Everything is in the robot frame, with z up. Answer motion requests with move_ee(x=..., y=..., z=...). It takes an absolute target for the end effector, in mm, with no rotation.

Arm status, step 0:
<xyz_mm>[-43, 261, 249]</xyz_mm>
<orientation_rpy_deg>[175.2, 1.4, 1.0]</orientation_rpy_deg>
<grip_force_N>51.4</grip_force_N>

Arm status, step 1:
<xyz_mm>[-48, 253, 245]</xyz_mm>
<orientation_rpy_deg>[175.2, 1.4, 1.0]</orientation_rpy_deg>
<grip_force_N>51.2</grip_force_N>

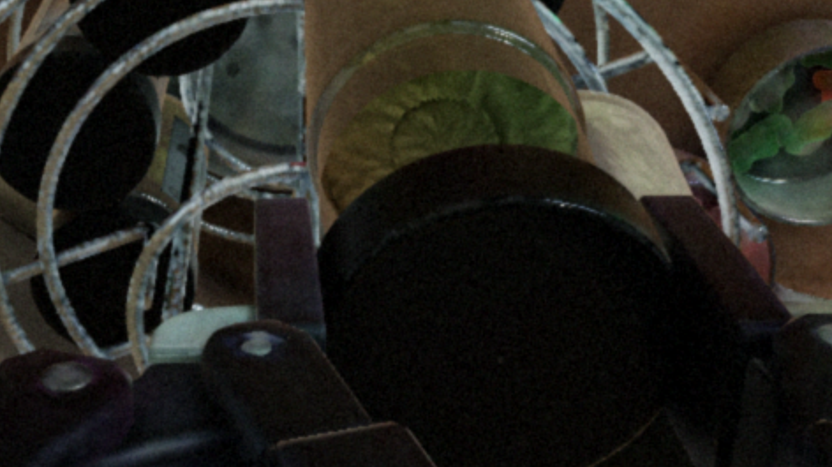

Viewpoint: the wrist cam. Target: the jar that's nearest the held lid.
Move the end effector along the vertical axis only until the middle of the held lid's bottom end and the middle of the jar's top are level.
move_ee(x=-48, y=253, z=206)

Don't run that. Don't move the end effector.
move_ee(x=-48, y=253, z=245)
